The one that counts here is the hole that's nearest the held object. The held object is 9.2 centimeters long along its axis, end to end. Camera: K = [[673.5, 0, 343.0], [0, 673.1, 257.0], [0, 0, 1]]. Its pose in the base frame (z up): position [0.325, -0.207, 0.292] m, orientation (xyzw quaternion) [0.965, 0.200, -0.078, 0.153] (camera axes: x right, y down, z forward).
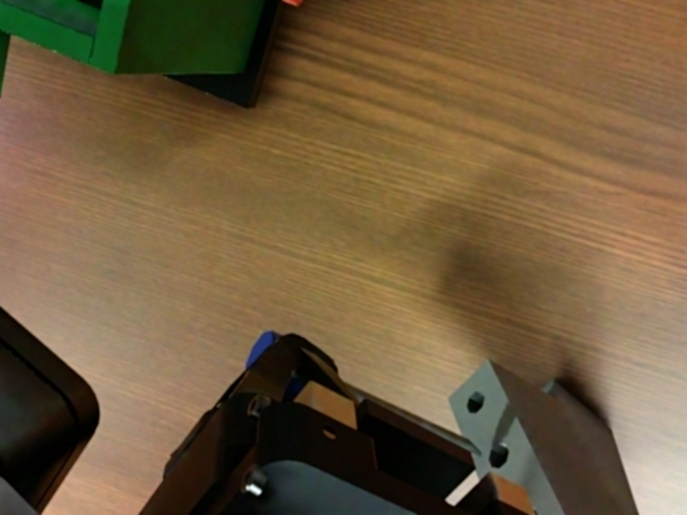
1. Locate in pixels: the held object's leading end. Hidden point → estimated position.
[479, 454]
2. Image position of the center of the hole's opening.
[498, 455]
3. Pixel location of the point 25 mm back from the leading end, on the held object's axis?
[426, 430]
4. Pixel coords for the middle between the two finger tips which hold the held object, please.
[283, 365]
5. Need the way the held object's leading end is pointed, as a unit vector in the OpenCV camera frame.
[0.81, 0.44, 0.38]
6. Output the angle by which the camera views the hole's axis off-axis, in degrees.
47
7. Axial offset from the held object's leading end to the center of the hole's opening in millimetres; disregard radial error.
4.4 mm
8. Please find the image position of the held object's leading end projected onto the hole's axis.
[490, 451]
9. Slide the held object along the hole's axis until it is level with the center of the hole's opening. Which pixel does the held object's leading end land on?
[488, 459]
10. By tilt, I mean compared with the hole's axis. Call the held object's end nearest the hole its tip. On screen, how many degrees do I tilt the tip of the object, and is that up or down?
2°, down
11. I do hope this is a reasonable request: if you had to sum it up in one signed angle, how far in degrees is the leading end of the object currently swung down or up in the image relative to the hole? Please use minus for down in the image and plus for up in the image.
+2°
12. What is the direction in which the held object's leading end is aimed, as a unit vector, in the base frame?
[0.89, -0.22, -0.41]
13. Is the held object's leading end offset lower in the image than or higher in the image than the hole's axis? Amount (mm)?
2.8 mm lower
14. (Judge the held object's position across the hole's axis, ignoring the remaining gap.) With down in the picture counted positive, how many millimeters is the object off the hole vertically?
2.8 mm
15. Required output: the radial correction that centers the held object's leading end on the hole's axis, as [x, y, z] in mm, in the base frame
[2.2, 4.1, 1.8]
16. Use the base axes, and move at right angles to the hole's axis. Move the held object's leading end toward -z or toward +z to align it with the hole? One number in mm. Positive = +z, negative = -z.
+1.8
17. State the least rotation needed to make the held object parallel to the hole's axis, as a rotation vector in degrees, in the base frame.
[-1, 2, -3]
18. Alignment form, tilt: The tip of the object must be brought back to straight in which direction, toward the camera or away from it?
The tip must be brought back 3° away from the camera.
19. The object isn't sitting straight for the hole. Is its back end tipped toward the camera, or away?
Away
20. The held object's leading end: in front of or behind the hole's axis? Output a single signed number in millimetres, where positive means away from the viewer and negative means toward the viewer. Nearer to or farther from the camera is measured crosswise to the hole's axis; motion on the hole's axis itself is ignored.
+4.1
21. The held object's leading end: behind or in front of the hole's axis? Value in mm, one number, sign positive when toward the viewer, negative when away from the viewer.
-4.1
